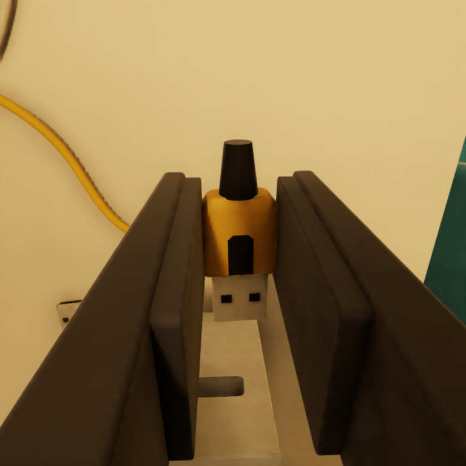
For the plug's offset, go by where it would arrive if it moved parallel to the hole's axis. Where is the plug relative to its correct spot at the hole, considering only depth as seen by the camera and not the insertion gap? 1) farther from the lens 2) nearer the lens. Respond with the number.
2
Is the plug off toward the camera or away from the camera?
toward the camera
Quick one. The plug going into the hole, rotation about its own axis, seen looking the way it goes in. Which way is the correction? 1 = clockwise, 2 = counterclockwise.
1
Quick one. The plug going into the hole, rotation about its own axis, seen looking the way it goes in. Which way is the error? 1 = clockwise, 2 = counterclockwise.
2
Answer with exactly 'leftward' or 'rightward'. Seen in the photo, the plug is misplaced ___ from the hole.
rightward
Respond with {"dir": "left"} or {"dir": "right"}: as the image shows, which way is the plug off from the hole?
{"dir": "right"}
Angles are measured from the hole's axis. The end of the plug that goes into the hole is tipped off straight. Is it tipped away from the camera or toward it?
away
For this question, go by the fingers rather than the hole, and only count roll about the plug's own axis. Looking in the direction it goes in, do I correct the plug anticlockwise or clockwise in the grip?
clockwise
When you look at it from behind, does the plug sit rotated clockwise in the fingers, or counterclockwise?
counterclockwise
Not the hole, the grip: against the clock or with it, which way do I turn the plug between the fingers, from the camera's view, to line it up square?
with
